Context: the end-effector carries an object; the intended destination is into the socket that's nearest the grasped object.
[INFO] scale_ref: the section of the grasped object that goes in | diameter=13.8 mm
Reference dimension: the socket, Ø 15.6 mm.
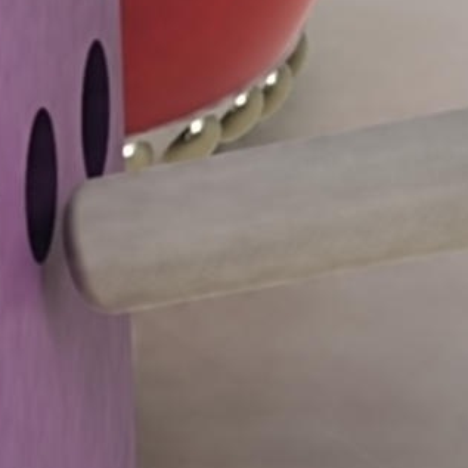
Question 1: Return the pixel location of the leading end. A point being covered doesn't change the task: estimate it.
(77, 250)
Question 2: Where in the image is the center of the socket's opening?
(41, 185)
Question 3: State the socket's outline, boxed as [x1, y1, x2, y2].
[25, 107, 57, 264]
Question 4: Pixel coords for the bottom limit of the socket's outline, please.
(40, 264)
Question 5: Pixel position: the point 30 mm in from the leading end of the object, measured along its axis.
(364, 197)
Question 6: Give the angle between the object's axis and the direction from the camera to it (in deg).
73 degrees
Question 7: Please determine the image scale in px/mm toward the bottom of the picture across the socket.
10.1
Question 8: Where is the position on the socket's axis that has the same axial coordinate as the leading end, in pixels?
(71, 186)
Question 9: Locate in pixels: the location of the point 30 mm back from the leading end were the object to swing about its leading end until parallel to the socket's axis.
(375, 257)
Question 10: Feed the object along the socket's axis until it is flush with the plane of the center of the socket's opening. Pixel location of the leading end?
(47, 250)
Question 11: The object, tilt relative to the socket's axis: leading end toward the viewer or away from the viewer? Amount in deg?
Away, 6 degrees
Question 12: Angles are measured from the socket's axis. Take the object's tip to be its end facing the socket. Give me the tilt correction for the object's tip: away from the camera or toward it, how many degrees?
Toward the camera, 6°
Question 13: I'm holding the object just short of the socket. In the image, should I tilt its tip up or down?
Up
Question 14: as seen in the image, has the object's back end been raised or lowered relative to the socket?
it's been raised.
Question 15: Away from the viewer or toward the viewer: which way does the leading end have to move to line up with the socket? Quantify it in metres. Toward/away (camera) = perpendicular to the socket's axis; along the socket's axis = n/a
Toward, 0.0037 m
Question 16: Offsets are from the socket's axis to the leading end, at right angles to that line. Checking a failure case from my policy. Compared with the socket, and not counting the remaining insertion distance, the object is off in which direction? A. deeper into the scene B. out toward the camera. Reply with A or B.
A
